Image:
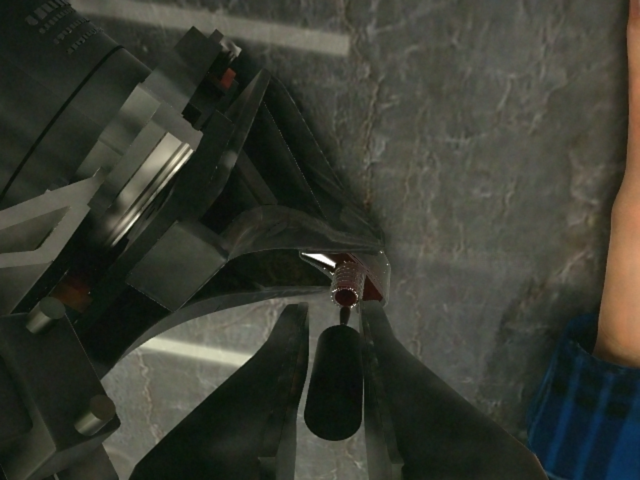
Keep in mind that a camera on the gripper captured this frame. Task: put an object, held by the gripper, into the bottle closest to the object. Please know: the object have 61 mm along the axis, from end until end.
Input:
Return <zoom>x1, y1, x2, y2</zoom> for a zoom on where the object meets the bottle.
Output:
<zoom>300, 280, 400, 380</zoom>
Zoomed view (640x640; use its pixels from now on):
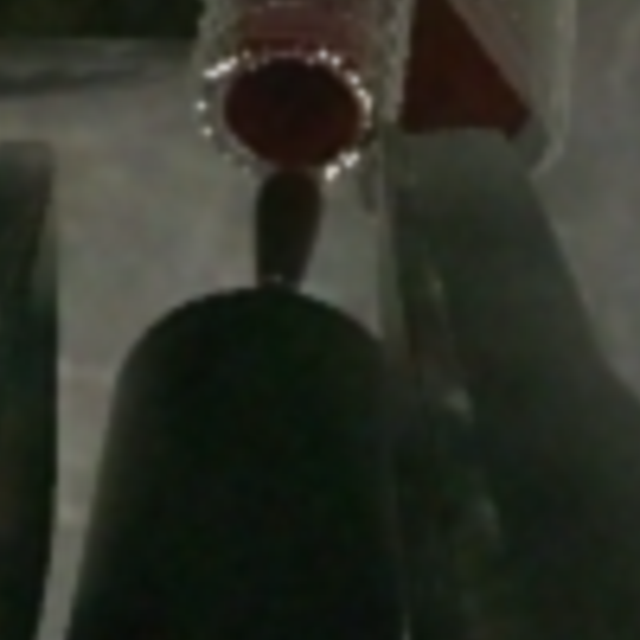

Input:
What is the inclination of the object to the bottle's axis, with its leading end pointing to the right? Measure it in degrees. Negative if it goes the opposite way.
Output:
-0.4

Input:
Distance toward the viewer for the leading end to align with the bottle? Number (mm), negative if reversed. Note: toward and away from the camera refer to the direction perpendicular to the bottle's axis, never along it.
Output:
4.6

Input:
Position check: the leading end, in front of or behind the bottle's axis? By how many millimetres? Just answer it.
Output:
4.6 mm behind

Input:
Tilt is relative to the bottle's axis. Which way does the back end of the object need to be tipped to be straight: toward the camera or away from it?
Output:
The back end needs to be tipped away from the camera.

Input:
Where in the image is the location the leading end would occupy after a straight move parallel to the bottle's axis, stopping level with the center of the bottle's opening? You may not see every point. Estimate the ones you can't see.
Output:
(293, 180)

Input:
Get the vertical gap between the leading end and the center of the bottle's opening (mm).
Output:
1.0

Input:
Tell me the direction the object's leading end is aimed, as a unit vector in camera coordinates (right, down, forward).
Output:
[0.09, -0.34, 0.94]

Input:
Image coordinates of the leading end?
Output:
(291, 191)

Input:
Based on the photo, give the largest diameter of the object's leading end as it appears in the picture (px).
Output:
69

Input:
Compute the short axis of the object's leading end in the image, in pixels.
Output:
61

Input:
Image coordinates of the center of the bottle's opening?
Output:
(290, 113)

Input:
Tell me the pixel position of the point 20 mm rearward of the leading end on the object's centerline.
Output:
(271, 372)
